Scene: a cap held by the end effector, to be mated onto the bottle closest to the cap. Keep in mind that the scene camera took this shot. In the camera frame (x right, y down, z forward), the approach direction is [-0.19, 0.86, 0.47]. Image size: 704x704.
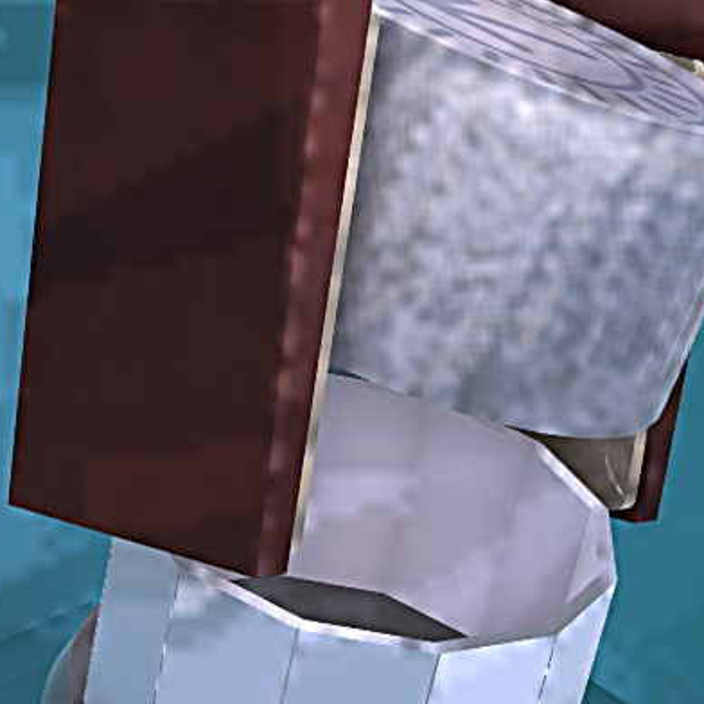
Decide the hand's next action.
Swing the cap's back end 9 deg left and 12 deg toward the camera, pivoting on its lower end. Shift the cap 2 mm right and 7 mm toward the camera. Then push it straight on.
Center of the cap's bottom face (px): [389, 300]
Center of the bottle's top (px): [371, 500]
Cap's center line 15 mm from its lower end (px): [461, 129]
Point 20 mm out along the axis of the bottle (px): [423, 281]
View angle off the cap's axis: 75 deg
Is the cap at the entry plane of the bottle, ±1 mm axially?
No
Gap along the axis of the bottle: 14 mm
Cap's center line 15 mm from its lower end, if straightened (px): [428, 130]
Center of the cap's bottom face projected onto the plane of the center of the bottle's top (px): [354, 451]
